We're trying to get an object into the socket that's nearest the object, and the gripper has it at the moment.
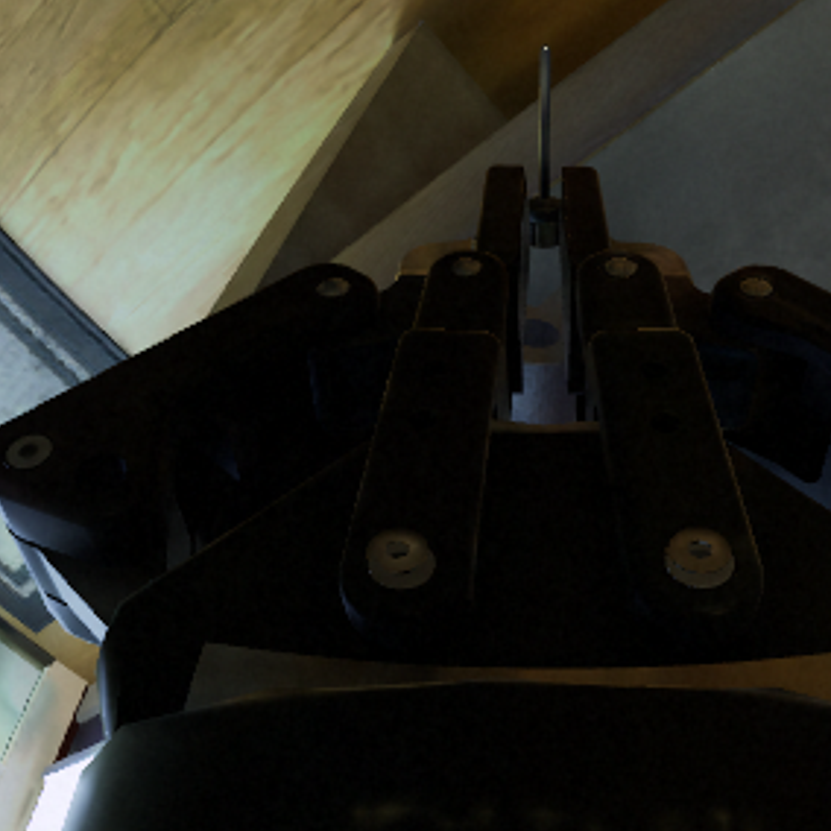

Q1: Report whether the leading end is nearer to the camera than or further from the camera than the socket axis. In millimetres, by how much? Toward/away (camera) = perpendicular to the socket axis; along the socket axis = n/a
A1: 3 mm nearer
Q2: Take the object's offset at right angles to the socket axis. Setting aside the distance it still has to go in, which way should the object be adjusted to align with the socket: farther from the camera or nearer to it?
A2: Farther
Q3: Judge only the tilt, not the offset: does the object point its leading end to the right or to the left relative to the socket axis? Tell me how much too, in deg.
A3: 6.5° right
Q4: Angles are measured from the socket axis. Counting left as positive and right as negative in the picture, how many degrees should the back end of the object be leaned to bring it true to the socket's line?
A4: -6.5°
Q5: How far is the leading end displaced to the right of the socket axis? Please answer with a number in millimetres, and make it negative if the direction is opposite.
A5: 0
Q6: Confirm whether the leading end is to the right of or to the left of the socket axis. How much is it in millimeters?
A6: 0 mm
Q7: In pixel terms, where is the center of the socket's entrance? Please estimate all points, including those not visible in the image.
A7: [533, 332]
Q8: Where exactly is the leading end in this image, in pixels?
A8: [543, 241]
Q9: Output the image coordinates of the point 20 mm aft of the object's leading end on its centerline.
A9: [544, 143]
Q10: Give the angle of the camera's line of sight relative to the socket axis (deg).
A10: 58.9
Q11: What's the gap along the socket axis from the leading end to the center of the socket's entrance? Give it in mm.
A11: 22 mm
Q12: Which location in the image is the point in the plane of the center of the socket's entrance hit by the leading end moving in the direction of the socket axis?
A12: [530, 340]
